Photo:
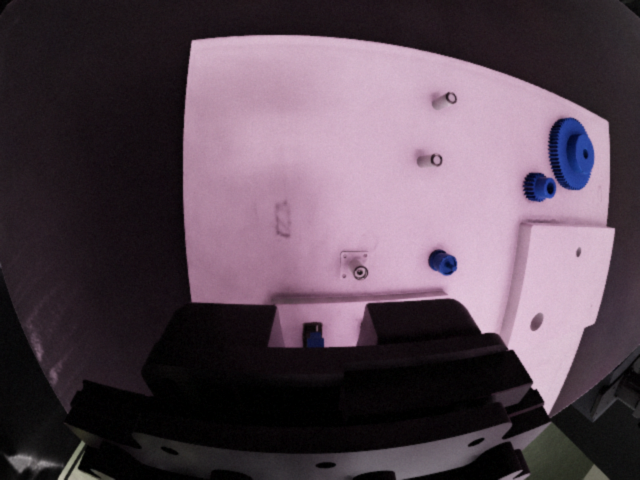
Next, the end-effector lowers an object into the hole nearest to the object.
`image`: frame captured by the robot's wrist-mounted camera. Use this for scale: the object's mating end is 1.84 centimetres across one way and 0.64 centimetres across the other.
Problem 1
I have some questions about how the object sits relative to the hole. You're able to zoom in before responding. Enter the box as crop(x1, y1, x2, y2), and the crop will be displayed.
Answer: crop(270, 300, 370, 400)
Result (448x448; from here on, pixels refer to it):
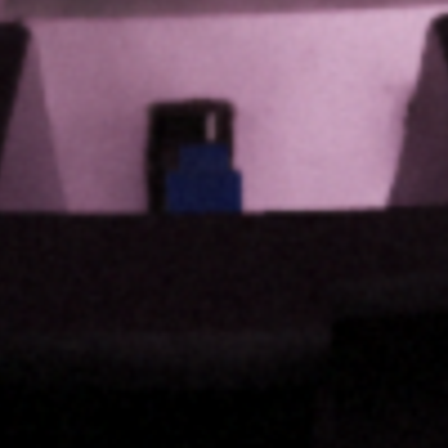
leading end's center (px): [205, 198]
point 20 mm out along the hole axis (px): [203, 255]
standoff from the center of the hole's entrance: 2.4 mm
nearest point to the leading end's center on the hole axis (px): [190, 184]
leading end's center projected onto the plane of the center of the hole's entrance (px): [203, 189]

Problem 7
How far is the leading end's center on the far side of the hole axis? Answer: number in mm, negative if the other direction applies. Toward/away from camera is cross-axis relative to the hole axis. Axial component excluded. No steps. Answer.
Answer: 2.7

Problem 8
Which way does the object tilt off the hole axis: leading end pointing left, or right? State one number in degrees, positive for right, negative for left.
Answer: 5
